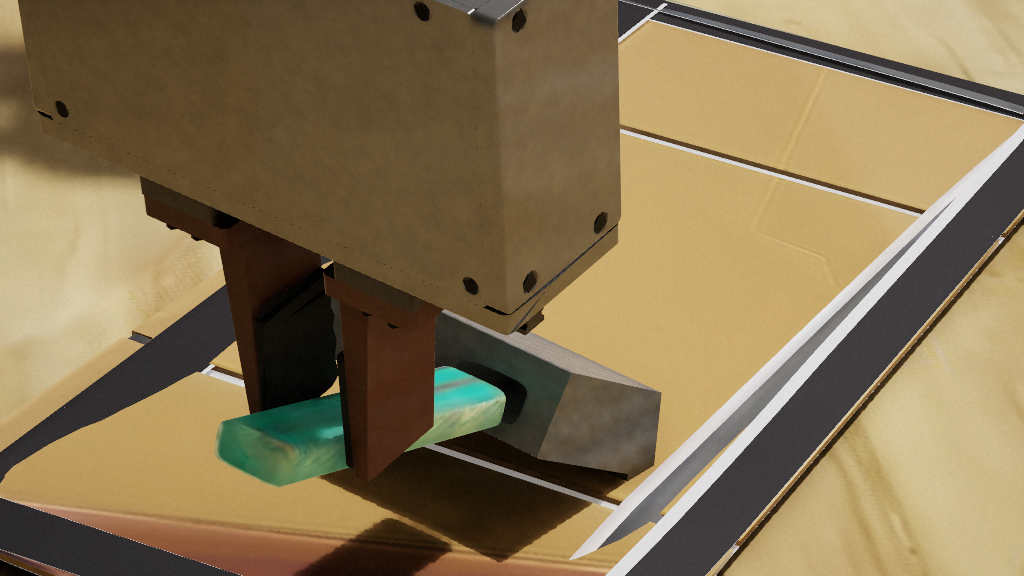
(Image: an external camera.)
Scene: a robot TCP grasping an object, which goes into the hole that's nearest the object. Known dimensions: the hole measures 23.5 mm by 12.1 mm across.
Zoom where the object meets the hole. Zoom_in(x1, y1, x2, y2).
zoom_in(270, 180, 630, 540)
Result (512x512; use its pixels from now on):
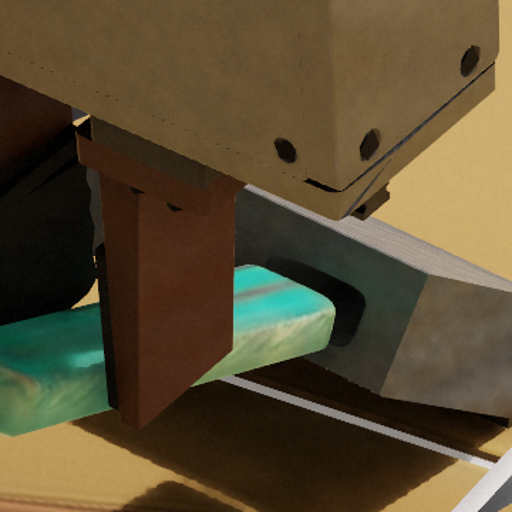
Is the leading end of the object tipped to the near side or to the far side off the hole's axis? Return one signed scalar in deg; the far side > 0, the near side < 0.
-3
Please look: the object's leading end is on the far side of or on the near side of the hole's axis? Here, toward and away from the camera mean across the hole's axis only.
Far side
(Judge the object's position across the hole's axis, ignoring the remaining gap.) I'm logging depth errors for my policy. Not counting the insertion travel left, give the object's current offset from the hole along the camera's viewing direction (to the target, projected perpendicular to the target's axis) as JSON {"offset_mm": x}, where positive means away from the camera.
{"offset_mm": 2.6}
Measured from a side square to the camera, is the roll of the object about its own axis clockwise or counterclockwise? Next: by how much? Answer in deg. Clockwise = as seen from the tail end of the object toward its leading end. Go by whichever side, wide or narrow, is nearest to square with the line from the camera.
Clockwise, 34 degrees
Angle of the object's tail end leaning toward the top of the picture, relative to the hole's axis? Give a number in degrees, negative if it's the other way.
-15
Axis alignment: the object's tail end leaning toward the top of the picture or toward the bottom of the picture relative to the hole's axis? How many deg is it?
Down, 15 degrees
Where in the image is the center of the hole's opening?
x=309, y=300
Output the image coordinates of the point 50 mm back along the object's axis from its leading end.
x=131, y=347
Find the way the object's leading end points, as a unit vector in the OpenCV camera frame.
[0.55, -0.12, 0.82]
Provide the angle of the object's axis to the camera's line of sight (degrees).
36 degrees
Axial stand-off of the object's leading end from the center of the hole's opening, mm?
2.4 mm
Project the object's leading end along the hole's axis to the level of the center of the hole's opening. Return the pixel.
x=295, y=307
